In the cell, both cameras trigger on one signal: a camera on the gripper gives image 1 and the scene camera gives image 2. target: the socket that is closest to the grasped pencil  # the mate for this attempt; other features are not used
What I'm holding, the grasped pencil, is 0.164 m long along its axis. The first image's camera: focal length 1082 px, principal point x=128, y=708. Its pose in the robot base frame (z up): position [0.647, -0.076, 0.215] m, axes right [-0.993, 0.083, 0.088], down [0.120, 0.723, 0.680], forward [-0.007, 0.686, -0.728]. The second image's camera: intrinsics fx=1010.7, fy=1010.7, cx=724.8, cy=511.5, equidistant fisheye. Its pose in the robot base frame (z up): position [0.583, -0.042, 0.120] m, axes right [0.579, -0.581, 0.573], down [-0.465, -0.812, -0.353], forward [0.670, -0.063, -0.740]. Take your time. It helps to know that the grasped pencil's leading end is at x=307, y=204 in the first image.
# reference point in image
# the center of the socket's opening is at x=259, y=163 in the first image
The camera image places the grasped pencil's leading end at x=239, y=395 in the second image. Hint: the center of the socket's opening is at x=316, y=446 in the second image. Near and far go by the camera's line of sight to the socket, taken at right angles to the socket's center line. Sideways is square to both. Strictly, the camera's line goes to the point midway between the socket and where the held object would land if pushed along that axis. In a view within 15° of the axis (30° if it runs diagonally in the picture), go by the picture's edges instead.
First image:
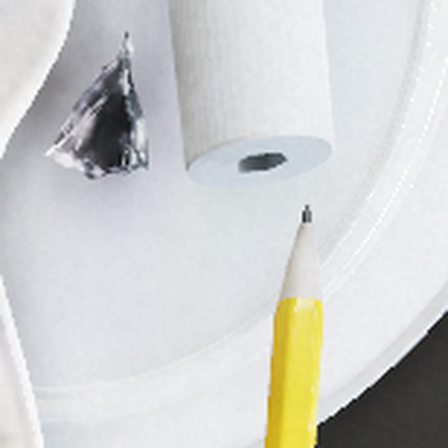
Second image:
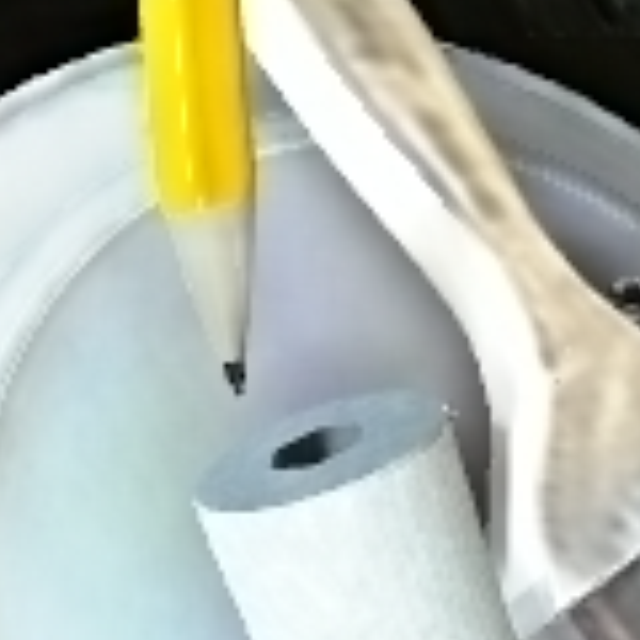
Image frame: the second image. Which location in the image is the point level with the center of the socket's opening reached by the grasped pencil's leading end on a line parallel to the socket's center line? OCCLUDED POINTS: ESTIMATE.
x=271, y=485
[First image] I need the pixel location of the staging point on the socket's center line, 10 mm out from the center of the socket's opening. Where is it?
x=266, y=234
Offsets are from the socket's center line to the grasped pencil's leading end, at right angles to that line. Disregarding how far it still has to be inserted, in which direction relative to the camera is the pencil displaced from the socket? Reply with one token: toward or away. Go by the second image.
toward
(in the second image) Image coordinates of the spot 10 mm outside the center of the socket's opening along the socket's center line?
x=277, y=327
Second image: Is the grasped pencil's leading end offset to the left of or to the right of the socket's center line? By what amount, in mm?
left, 4.3 mm
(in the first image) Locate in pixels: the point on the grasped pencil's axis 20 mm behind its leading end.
x=296, y=348
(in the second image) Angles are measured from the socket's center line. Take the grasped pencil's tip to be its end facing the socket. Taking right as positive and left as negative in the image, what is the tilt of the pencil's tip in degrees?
-9°
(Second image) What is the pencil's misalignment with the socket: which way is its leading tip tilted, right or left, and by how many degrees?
Left, 9 degrees
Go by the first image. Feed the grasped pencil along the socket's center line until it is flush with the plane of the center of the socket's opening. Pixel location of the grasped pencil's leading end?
x=303, y=151
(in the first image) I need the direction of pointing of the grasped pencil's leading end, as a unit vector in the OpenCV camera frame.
[0.05, -0.98, -0.17]
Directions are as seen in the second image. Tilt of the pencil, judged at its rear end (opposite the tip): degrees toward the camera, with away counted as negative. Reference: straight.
-5°
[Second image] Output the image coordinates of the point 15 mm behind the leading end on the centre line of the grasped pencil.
x=208, y=186
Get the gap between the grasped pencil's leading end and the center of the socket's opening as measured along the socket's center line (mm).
7.2 mm
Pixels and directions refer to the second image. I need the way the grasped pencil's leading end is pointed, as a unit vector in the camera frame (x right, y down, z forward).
[0.07, 0.94, 0.34]
